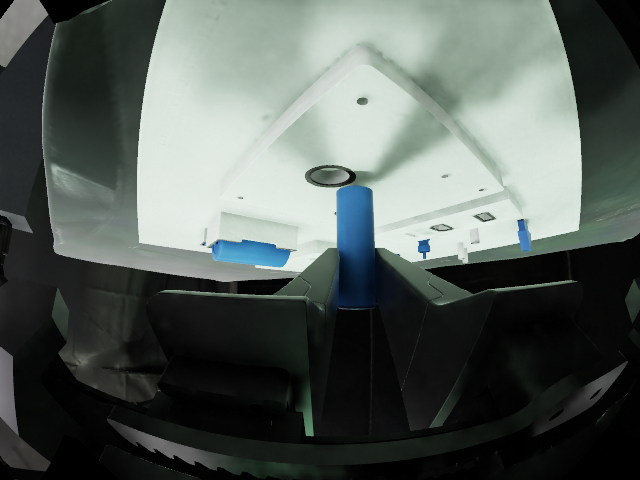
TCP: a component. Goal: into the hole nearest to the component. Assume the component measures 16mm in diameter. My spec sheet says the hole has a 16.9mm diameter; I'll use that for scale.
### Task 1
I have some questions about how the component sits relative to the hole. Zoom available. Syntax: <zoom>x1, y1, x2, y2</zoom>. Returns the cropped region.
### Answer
<zoom>240, 140, 430, 330</zoom>
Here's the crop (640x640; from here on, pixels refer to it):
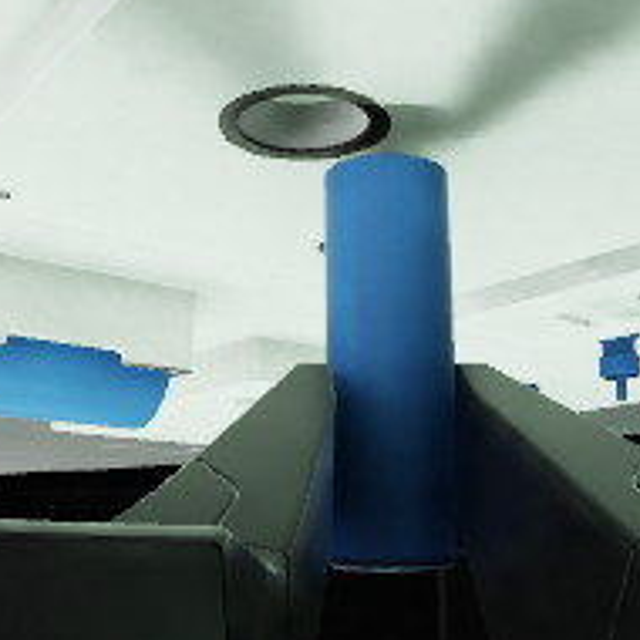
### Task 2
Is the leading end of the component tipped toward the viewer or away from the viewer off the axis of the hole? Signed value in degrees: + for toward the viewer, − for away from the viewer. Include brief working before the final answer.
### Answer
If it were straight, the component would be seen about 66° from end-on
It's seen about 71° from end-on
Its back end leans 71 - 66 = 5° away from the viewer, so its leading end points toward the viewer
=> +5
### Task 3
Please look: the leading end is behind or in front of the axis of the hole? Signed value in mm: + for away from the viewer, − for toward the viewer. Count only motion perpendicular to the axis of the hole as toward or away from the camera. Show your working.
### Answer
Leading end at (385, 172), hole at (302, 126)
Gap along the axis ≈ 6.1 mm
Pushed straight in, it lands at (383, 130)
Its miss has a component of 6.1 px away from the viewer
Scale that way ≈ 3.4 px/mm
Offset = 6.1 / 3.4 = 1.8 mm
=> +1.8
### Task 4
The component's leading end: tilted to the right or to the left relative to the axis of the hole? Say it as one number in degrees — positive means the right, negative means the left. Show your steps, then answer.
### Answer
Leading end at (385, 172)
30 mm back along its center line: (390, 407)
If it were straight, that would be at (393, 404)
The difference has a component of 1.4 px to the left
At about 8.23 px/mm, that's 1.4 / 8.23 = 0.2 mm
Its back end leans asin(0.2 / 30) = 0° that way
=> 0
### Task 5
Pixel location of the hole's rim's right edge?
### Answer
(369, 124)
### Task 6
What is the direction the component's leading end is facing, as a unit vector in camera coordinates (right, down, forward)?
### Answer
[0.00, -0.99, 0.15]
